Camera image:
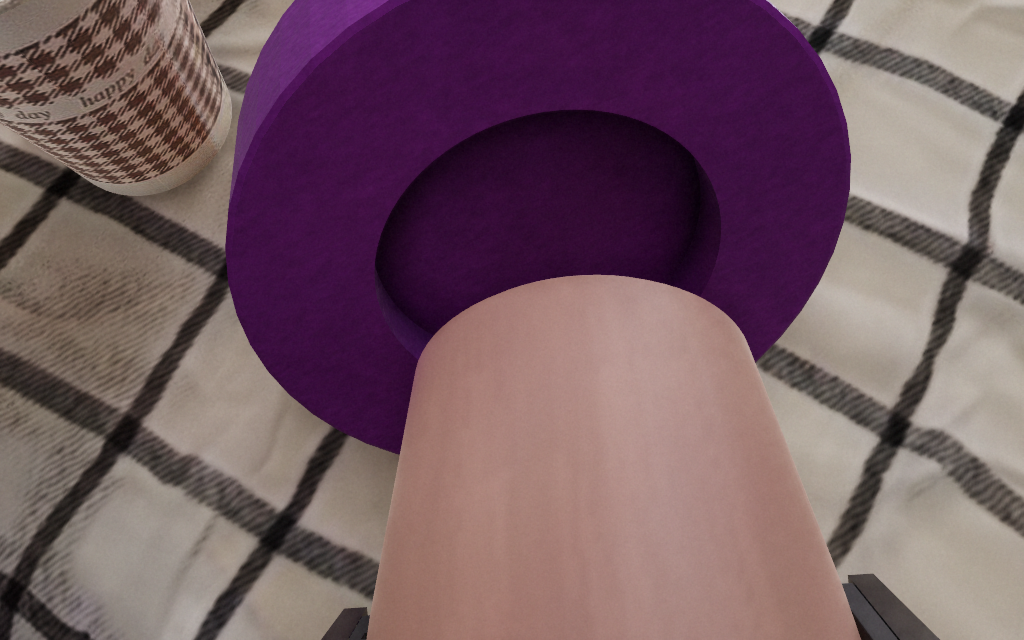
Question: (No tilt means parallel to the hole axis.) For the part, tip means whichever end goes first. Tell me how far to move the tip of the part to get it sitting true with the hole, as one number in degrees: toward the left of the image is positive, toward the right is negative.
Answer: 11°

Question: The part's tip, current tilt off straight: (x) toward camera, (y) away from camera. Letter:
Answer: x

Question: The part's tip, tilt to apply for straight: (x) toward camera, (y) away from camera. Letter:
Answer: y

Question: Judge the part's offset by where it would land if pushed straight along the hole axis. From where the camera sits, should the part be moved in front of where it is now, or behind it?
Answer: in front
